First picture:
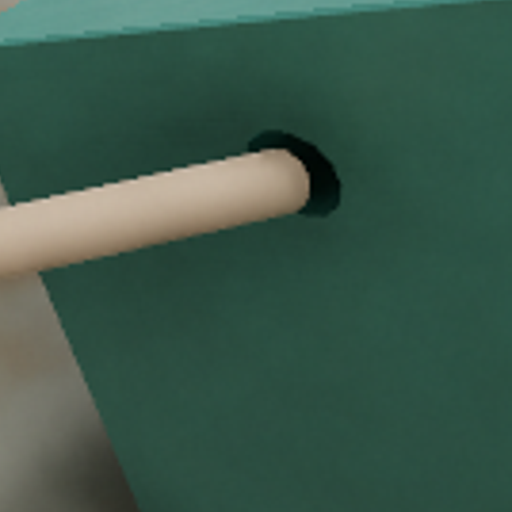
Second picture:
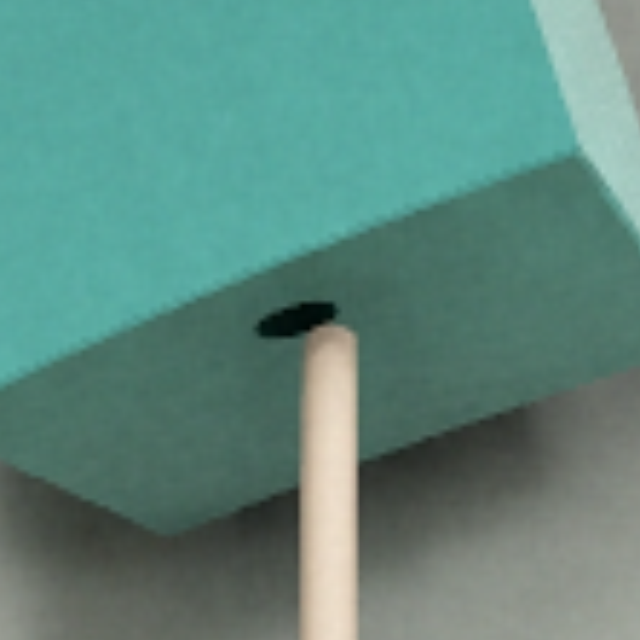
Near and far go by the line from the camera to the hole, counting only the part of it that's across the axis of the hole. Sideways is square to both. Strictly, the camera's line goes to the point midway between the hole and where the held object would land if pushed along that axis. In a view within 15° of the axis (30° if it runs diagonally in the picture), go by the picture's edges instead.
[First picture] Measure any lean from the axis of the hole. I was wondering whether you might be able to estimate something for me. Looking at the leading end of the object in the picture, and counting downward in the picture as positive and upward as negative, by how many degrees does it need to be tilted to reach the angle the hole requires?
-16.9°
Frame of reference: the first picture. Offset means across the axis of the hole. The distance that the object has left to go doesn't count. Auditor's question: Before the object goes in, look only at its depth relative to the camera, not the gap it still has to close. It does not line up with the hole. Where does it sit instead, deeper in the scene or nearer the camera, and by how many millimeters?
Nearer the camera, 3 mm
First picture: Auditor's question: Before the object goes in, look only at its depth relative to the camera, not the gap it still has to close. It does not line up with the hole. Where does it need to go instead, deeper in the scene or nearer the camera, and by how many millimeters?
Deeper in the scene, 3 mm
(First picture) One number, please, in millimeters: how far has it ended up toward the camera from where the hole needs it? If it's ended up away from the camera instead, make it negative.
+3 mm
